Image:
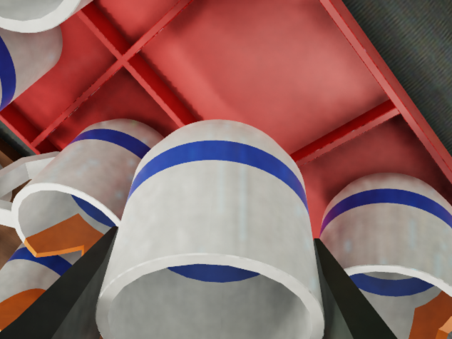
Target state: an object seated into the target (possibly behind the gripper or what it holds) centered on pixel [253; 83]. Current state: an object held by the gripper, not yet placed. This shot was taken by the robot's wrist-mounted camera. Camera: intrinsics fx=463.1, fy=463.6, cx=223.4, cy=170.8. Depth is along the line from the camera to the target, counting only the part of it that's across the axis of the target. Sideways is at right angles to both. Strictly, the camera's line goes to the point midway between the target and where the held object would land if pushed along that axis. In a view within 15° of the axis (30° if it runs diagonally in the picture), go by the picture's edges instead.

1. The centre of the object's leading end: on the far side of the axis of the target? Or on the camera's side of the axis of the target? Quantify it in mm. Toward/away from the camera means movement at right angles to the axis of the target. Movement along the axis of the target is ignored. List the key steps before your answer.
Leading end at [219, 178], target at [253, 83]
Gap along the axis ≈ 39.3 mm
Pushed straight in, it lands at [247, 123]
Its miss has a component of 38.3 px away from the camera
Scale that way ≈ 2.21 px/mm
Offset = 38.3 / 2.21 = 17.3 mm
Answer: far side, 17.3 mm
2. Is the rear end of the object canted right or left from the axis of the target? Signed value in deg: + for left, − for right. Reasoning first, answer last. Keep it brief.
Leading end at [219, 178]
50 mm back along its center line: [211, 302]
If it were straight, that would be at [164, 290]
The difference has a component of 47.5 px right
At about 3.86 px/mm, that's 47.5 / 3.86 = 12.3 mm
Its rear end leans asin(12.3 / 50) = 14° that way, so its leading end points left
Answer: -14
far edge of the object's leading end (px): [195, 225]
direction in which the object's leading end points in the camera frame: [0.04, -0.63, 0.78]
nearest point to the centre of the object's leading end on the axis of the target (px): [225, 134]
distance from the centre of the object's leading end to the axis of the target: 18.1 mm
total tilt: 15°
